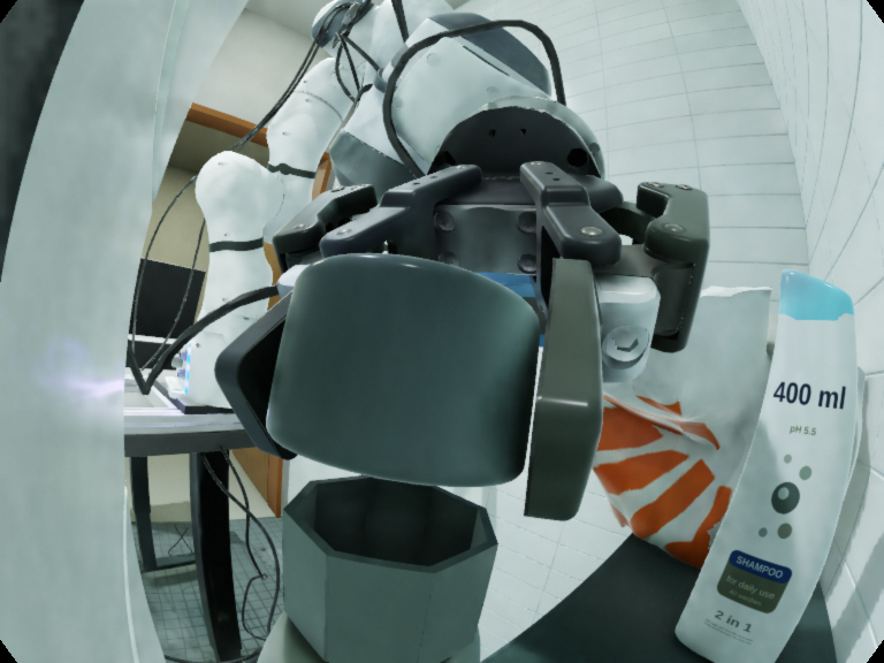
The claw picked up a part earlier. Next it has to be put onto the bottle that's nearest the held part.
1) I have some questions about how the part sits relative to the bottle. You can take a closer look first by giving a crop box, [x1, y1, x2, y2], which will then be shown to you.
[210, 233, 640, 663]
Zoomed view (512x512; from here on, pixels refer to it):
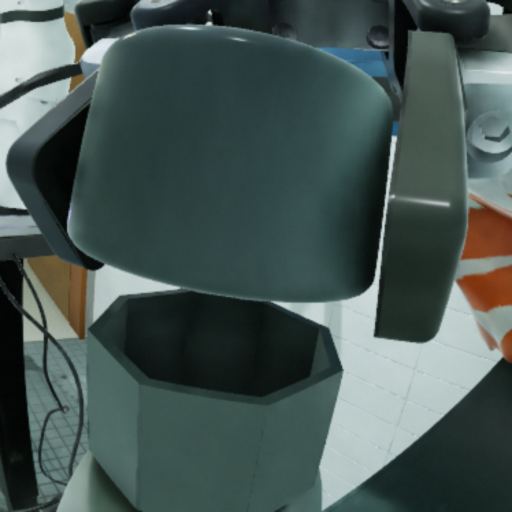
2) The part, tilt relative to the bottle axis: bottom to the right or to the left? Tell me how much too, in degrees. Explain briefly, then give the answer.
Bottom at [219, 272]
20 mm back along its center line: [247, 109]
If it were straight, that would be at [244, 104]
The difference has a component of 3.8 px to the right
At about 8.4 px/mm, that's 3.8 / 8.4 = 0.5 mm
Its rear end leans asin(0.5 / 20) = 1° that way, so its bottom points to the left
Final answer: 1° left
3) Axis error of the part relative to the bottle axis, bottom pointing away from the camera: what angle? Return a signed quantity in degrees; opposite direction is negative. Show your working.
If it were straight, the part would be seen about 72° from end-on
It's seen about 81° from end-on
Its rear end leans 81 - 72 = 9° further from the camera, so its bottom points nearer to the camera
Final answer: -9
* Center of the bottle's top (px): [219, 333]
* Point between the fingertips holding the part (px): [192, 275]
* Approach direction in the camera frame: [-0.15, 0.99, -0.05]
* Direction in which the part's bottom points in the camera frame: [-0.16, 0.96, -0.22]
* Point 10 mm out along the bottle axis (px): [230, 258]
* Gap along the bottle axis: 8.0 mm
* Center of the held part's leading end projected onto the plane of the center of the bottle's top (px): [212, 331]
